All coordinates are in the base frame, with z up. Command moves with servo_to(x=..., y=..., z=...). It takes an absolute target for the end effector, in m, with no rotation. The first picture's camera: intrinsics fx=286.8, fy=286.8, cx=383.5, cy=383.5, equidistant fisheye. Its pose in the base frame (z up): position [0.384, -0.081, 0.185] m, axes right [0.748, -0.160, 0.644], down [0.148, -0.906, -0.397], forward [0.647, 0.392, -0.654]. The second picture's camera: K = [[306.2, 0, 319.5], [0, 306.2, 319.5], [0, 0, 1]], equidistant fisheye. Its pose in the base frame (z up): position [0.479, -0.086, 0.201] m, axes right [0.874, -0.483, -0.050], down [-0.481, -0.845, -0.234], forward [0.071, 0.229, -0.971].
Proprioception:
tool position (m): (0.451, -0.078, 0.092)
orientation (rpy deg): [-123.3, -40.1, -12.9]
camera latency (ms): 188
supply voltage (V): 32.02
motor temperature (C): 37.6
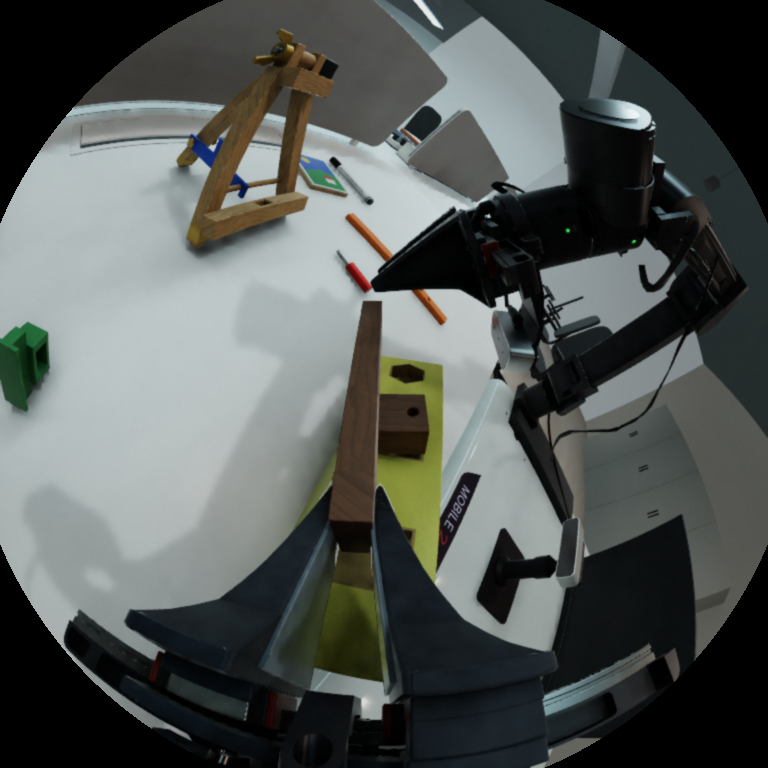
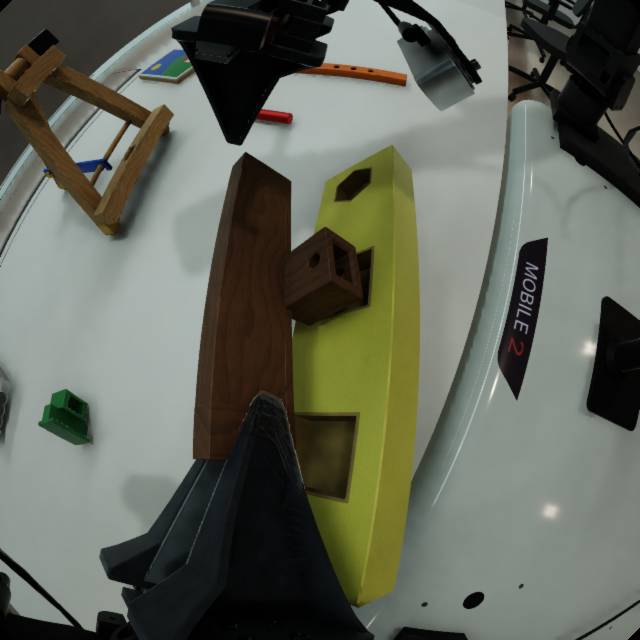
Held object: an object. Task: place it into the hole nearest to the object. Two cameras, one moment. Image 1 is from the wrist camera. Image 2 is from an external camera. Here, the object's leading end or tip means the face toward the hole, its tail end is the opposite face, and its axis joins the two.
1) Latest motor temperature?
37.6 C
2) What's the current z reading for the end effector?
0.092 m
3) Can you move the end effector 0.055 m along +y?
servo_to(x=0.451, y=-0.023, z=0.092)
